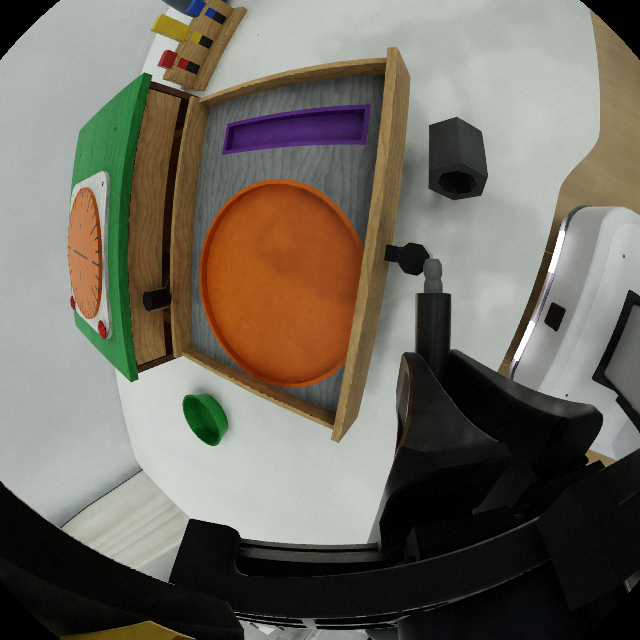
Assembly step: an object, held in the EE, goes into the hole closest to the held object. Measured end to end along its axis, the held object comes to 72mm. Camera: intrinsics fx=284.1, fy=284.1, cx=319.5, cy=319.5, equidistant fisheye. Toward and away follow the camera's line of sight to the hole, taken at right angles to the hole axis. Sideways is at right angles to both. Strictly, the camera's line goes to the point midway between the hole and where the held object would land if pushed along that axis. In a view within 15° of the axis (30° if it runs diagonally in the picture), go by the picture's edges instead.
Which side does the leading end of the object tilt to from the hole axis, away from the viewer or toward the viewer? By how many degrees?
13 deg toward
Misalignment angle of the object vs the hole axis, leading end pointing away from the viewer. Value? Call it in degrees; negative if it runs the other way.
-13
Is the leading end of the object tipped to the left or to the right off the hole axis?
left
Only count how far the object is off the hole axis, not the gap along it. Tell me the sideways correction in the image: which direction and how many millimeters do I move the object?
Right, 10.4 mm
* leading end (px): x=432, y=259
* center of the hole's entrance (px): x=457, y=183
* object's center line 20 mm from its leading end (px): x=433, y=308
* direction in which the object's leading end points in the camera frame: [0.00, -1.00, -0.05]
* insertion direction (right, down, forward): [0.18, -0.98, 0.11]
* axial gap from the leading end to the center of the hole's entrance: 42.5 mm
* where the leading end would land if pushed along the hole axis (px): x=435, y=177
